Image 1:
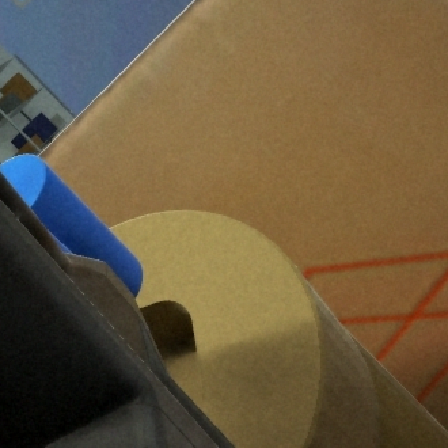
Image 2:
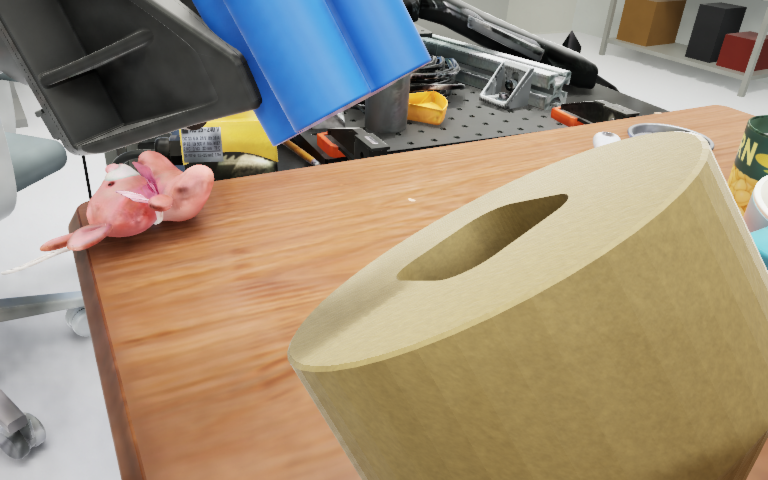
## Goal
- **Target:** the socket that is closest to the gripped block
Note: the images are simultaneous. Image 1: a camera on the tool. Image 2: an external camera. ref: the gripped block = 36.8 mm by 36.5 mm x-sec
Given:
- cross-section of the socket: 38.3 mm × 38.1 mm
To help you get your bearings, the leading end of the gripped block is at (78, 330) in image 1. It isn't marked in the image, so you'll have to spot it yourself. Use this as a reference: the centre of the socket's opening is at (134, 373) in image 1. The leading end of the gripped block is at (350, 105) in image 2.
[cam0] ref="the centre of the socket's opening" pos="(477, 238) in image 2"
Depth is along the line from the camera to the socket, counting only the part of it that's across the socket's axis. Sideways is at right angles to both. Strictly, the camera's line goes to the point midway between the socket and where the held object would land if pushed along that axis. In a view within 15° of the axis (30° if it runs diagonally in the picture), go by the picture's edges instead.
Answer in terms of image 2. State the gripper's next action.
Tilt the gripped block's tail end 2° away from the camera, pivoting on its leading end. Move the gripped block 11.3 mm right and 4.8 mm towards the camera. Then guide it straight in.
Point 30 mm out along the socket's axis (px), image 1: (75, 326)
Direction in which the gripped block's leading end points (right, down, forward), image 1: [0.57, 0.58, 0.58]
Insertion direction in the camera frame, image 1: [0.56, 0.55, 0.62]
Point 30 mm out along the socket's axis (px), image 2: (416, 126)
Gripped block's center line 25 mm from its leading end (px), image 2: (298, 6)
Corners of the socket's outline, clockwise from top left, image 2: (383, 280), (491, 207), (586, 188), (458, 280)
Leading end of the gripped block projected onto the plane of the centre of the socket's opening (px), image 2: (434, 256)
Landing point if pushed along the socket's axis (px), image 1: (164, 397)
